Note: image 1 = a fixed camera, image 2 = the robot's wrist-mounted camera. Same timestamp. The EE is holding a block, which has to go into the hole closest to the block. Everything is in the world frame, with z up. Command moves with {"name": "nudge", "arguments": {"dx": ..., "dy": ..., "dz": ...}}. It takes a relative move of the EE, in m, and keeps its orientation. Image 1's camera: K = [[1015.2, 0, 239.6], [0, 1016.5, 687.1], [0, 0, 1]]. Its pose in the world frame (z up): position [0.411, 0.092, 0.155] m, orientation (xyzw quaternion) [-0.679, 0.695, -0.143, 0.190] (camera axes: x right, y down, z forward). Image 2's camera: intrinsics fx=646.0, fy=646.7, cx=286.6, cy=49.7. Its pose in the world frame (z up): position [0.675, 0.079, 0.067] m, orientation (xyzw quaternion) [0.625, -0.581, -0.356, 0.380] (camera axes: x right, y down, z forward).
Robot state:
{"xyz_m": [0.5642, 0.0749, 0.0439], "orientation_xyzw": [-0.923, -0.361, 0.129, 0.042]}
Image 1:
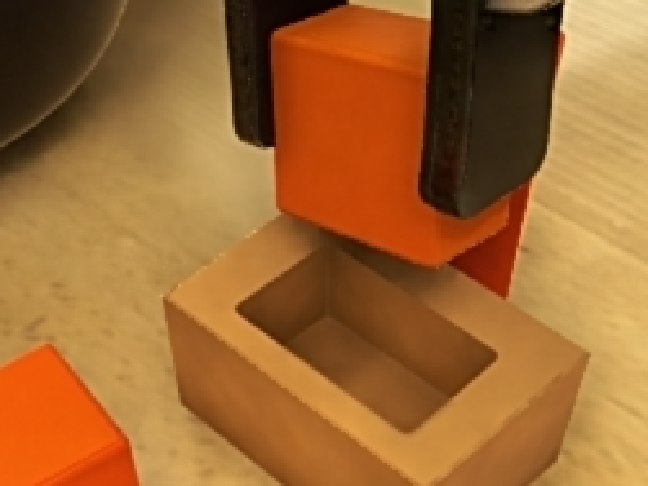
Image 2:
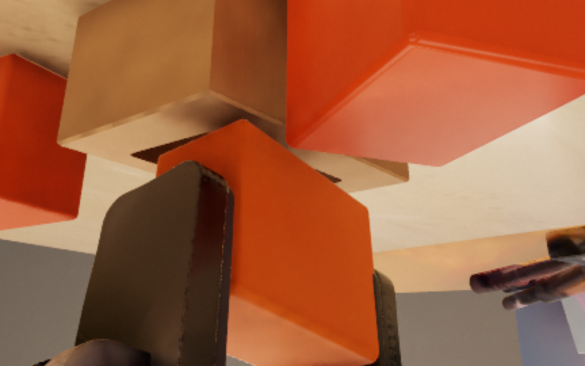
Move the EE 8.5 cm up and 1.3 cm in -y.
{"name": "nudge", "arguments": {"dx": 0.0000, "dy": -0.0130, "dz": 0.0850}}
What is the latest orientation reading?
[-0.923, -0.361, 0.129, 0.042]
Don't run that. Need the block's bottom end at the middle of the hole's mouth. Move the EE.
{"name": "nudge", "arguments": {"dx": -0.0179, "dy": 0.0049, "dz": -0.0076}}
